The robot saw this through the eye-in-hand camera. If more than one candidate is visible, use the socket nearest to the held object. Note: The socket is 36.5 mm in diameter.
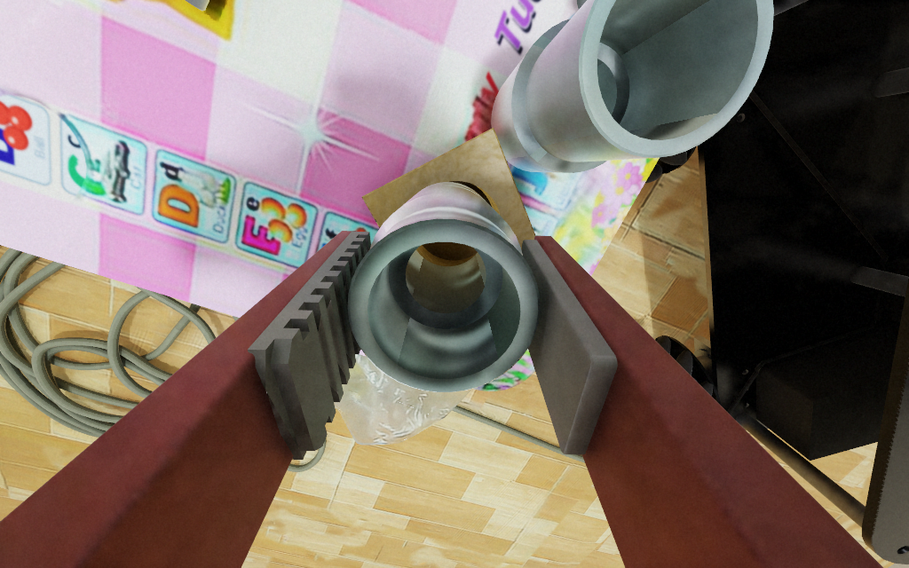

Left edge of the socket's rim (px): (409, 229)

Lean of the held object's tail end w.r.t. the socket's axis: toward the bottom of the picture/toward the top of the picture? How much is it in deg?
1° down
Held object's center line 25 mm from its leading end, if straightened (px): (449, 244)
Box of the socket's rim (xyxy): [409, 181, 501, 273]
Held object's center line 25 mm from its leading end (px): (447, 245)

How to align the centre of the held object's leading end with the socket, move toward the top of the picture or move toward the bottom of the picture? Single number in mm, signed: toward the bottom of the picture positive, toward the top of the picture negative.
+0.2
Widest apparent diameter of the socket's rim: 93 px
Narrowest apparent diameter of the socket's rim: 91 px
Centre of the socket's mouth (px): (456, 229)
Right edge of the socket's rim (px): (501, 229)

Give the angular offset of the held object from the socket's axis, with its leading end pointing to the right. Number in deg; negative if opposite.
+2

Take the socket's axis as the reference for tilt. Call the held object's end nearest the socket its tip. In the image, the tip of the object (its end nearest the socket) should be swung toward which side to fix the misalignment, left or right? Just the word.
left
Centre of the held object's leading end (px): (447, 230)
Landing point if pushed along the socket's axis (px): (447, 228)
